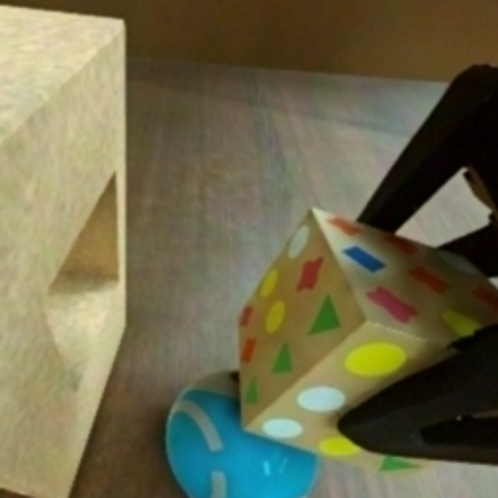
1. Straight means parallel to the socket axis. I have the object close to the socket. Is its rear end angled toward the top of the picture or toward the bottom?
Bottom
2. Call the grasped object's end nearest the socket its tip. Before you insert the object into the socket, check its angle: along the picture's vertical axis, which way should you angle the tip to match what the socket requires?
Down
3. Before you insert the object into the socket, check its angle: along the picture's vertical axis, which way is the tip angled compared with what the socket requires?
Up
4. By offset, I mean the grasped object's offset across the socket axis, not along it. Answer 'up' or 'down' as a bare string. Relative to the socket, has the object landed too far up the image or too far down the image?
up
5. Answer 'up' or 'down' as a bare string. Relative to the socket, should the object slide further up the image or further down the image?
down
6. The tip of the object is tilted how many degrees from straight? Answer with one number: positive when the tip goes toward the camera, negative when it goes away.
+7°
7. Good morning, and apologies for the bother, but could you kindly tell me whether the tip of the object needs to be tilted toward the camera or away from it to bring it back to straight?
Away
